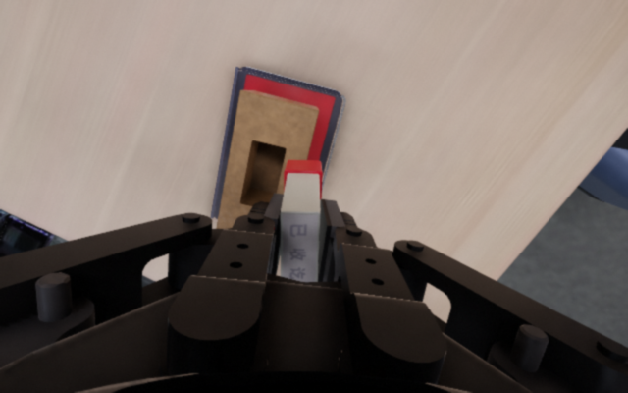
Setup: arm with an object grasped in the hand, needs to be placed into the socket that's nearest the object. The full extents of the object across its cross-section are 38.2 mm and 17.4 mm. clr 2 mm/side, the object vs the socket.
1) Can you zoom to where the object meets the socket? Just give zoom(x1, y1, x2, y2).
zoom(200, 50, 410, 260)
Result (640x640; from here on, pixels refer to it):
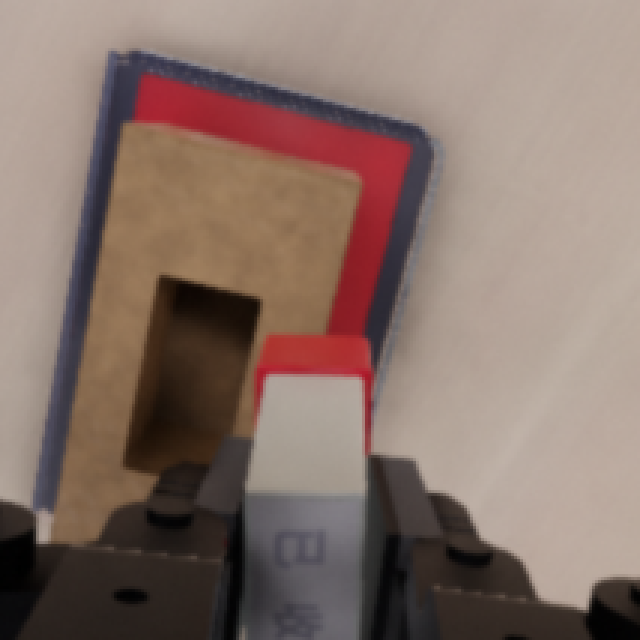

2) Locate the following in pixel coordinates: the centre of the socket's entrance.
(190, 385)

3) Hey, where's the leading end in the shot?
(314, 441)

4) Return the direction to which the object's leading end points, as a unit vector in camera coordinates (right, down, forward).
[-0.01, -0.33, 0.95]

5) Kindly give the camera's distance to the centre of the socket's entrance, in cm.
21.0 cm

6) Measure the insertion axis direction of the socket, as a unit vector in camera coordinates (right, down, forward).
[-0.02, -0.30, 0.95]

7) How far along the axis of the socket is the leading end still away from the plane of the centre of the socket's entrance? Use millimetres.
35 mm

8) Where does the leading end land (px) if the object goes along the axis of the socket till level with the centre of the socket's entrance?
(316, 391)

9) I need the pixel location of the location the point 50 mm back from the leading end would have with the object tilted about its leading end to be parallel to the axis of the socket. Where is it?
(309, 559)

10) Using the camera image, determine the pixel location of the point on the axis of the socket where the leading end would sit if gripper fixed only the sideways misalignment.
(163, 434)

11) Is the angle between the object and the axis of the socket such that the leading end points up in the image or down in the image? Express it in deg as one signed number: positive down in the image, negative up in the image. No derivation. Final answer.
-1

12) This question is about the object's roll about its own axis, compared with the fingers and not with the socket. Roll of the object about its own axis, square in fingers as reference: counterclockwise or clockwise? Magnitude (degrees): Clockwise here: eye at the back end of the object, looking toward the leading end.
counterclockwise, 6 degrees

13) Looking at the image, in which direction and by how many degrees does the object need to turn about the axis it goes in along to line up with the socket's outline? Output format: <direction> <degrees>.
clockwise 12

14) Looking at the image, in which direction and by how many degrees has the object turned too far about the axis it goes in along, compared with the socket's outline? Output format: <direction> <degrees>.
counterclockwise 12

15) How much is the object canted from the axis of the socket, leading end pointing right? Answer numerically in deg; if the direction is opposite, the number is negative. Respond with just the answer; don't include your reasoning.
0

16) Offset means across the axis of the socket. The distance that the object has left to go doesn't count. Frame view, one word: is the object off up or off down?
down

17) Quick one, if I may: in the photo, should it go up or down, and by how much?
Up, 1 mm

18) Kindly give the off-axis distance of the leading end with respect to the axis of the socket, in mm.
26 mm
